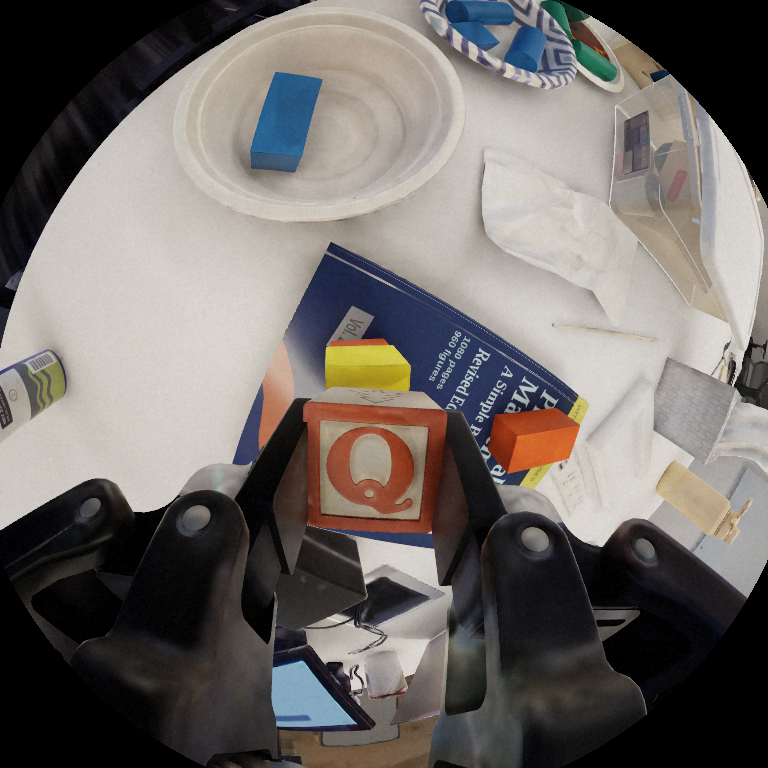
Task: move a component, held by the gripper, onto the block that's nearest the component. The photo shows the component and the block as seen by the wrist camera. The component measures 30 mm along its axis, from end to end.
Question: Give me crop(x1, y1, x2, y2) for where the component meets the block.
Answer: crop(210, 270, 490, 550)
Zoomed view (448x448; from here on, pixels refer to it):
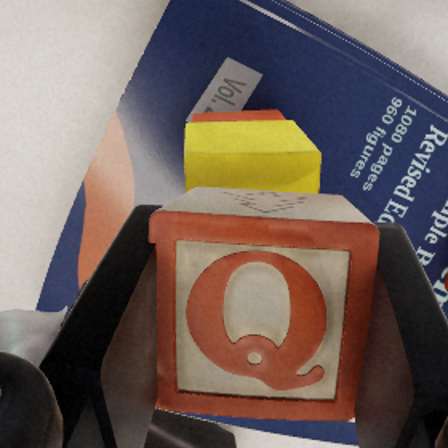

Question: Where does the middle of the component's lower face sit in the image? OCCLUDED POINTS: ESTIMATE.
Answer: (264, 266)

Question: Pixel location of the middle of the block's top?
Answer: (253, 219)

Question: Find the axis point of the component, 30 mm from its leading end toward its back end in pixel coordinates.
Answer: (259, 326)

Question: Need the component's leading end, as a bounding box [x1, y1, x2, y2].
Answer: [188, 185, 347, 339]

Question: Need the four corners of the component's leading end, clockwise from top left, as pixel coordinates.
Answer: (191, 185), (347, 194), (334, 339), (188, 330)

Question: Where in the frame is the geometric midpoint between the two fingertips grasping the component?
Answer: (264, 264)

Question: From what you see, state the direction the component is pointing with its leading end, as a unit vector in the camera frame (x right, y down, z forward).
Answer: [-0.01, -0.09, 1.00]

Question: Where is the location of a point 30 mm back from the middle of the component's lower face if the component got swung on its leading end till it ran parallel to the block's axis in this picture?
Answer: (299, 373)

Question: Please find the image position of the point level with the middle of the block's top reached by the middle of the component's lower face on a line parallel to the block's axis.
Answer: (253, 229)

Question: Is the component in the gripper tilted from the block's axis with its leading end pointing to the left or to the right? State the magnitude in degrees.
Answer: Right, 6 degrees

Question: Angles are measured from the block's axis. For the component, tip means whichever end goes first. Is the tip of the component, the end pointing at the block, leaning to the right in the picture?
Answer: Yes

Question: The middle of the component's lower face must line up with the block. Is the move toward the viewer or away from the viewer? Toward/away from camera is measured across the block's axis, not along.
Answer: Toward

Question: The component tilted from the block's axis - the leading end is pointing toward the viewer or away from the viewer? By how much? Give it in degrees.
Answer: Away, 18 degrees

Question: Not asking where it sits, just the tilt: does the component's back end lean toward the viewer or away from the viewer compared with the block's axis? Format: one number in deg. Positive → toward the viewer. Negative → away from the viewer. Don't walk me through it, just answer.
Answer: 18

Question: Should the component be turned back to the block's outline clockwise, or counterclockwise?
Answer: counterclockwise

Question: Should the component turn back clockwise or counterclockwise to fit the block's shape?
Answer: counterclockwise
